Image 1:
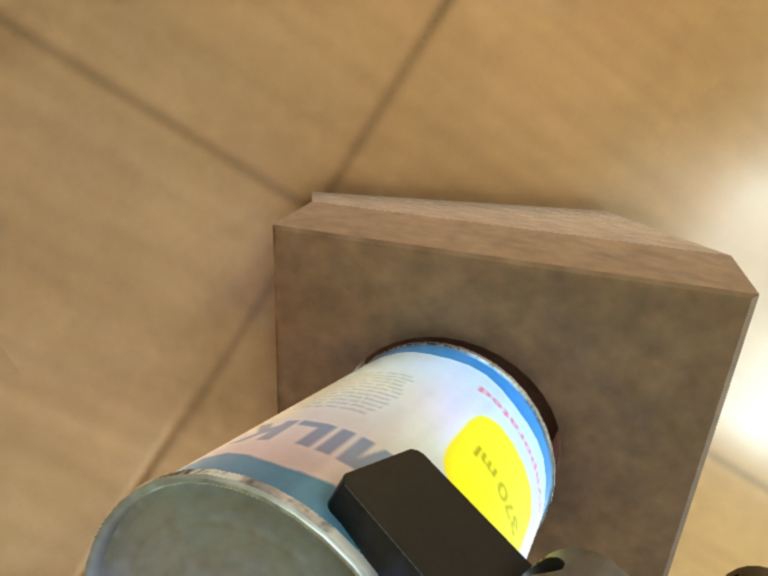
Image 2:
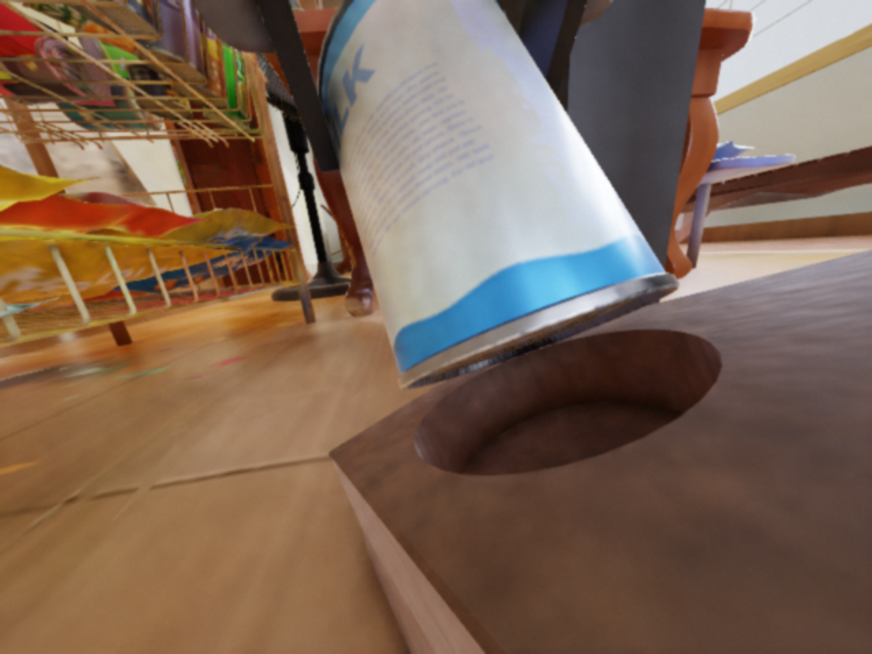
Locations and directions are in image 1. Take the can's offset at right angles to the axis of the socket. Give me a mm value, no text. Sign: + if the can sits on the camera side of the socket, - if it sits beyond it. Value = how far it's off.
1.3

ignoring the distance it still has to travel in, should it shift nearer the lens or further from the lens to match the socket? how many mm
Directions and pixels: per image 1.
further from the lens, 1.3 mm

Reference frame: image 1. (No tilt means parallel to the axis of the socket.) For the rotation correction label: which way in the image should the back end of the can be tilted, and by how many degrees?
Right, 11°

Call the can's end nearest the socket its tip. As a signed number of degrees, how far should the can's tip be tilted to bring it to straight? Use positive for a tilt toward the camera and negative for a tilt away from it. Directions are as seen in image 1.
+10°
